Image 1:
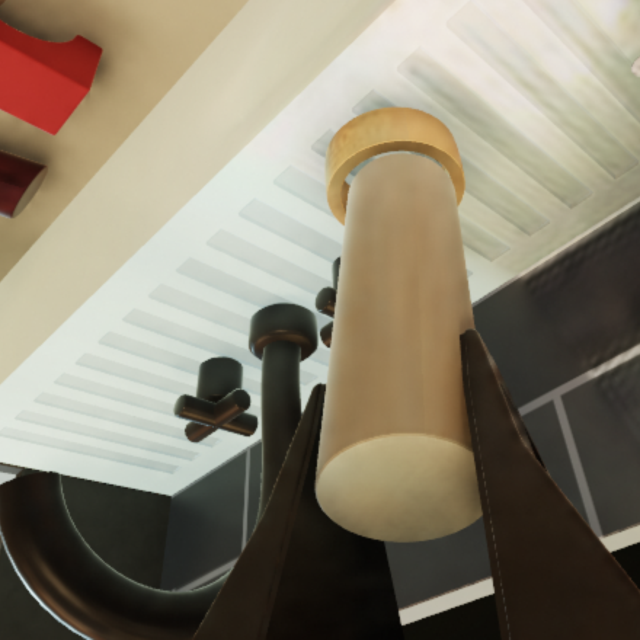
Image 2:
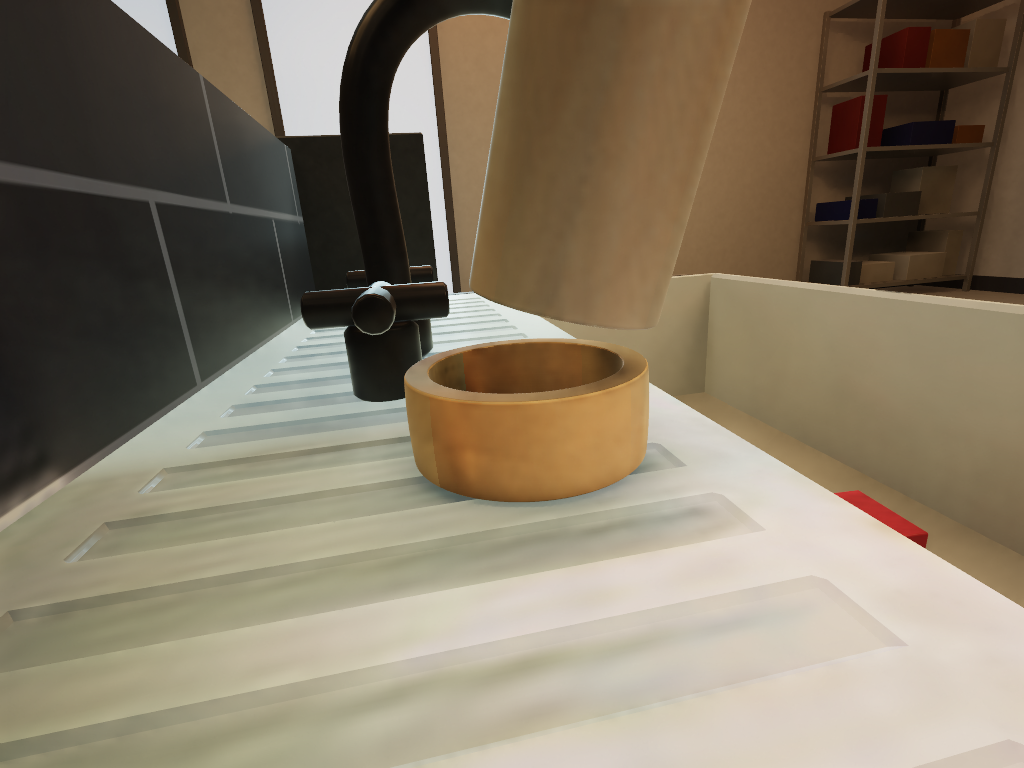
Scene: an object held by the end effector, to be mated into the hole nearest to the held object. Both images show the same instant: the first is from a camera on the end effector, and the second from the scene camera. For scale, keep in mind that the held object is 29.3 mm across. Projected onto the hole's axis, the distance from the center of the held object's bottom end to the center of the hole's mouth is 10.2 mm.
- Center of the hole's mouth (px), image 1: (396, 194)
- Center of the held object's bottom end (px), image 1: (402, 199)
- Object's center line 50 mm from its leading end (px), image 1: (403, 327)
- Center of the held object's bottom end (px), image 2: (562, 304)
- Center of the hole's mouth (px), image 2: (524, 362)
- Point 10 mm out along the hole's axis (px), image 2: (521, 303)
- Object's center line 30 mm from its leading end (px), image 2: (610, 86)
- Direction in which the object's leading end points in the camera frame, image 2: [-0.18, 0.93, 0.32]
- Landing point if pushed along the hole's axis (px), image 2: (564, 367)
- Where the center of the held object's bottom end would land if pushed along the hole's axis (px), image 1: (398, 174)

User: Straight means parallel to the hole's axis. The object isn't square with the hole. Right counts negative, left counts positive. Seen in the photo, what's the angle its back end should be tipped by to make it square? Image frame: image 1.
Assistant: -5°

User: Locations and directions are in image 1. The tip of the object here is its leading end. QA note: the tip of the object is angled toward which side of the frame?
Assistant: Right

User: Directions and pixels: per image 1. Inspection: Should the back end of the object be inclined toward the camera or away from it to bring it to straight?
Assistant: The back end should be inclined 14° away from the camera.

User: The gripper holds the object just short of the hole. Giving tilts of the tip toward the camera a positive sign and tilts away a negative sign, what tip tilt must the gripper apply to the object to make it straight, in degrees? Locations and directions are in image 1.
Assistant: +14°

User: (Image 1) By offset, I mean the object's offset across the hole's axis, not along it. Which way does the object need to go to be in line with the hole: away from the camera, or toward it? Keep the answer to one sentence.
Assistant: It needs to go away from the camera.

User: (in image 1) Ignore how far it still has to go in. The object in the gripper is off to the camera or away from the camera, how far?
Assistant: To the camera, 8 mm.

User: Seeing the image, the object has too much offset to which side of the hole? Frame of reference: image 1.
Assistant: The right

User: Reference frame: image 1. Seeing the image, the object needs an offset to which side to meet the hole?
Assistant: The left

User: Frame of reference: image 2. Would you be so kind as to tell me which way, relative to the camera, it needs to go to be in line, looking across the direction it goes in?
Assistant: Away from the camera

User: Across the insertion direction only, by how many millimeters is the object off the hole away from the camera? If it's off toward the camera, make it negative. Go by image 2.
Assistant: -4 mm
